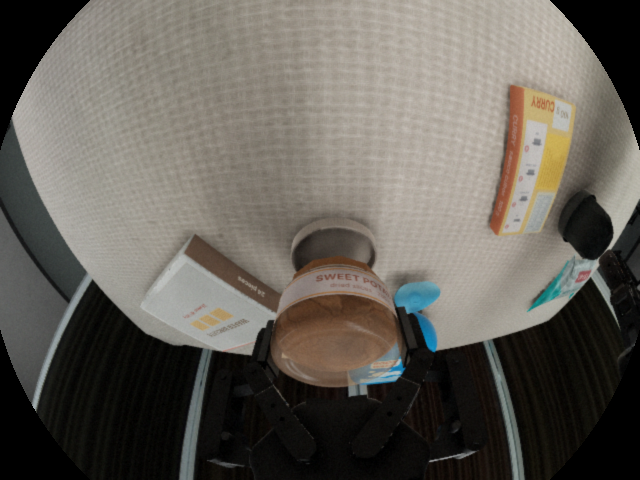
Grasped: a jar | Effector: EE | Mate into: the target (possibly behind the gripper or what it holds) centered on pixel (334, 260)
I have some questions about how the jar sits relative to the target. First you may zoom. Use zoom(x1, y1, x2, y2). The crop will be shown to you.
zoom(210, 150, 490, 430)
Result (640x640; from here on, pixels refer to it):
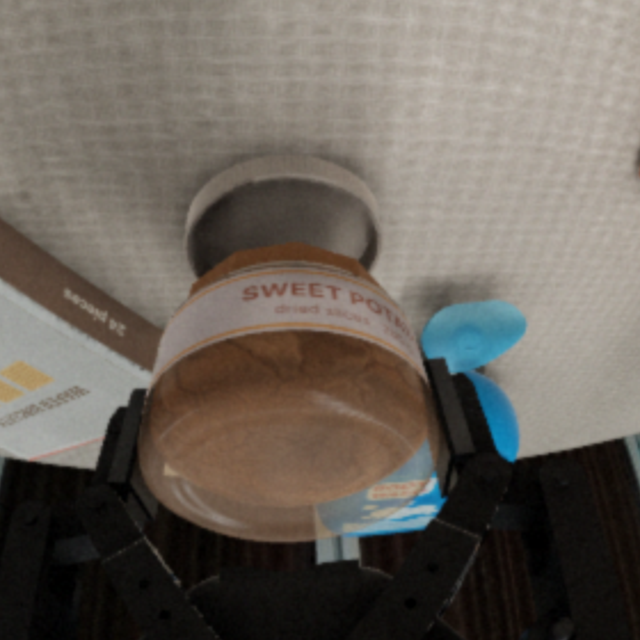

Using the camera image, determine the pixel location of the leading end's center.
[286, 333]

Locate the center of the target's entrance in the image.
[284, 253]

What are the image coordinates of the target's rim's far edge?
[286, 310]

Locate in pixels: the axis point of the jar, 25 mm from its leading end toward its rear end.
[287, 385]

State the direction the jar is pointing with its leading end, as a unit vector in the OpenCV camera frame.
[0.04, -0.47, 0.88]

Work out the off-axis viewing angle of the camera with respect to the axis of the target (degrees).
47

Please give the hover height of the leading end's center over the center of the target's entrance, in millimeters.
42

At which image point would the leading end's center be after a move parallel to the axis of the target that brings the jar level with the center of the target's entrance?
[283, 247]

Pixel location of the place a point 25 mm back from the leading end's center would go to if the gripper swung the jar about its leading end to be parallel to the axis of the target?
[288, 395]

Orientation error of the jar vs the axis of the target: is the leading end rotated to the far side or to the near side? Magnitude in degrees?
13° to the far side
